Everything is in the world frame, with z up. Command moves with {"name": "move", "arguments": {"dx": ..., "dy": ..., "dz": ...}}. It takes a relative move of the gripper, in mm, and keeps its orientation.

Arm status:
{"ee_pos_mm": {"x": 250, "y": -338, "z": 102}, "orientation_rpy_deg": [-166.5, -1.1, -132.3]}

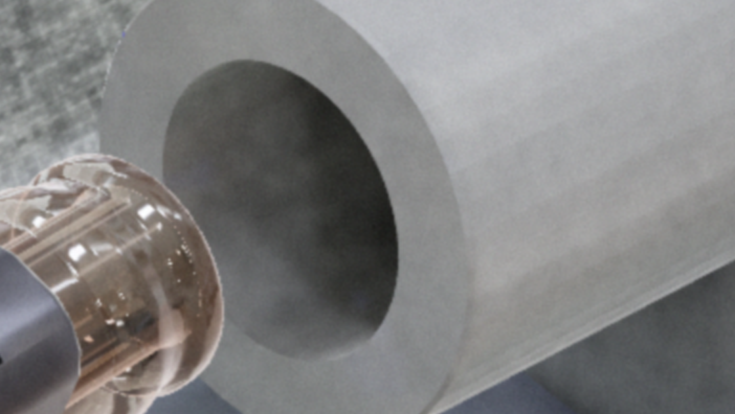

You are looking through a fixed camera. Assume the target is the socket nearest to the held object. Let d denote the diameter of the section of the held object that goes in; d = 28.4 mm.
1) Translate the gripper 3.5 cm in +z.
{"name": "move", "arguments": {"dx": 0, "dy": 0, "dz": 35}}
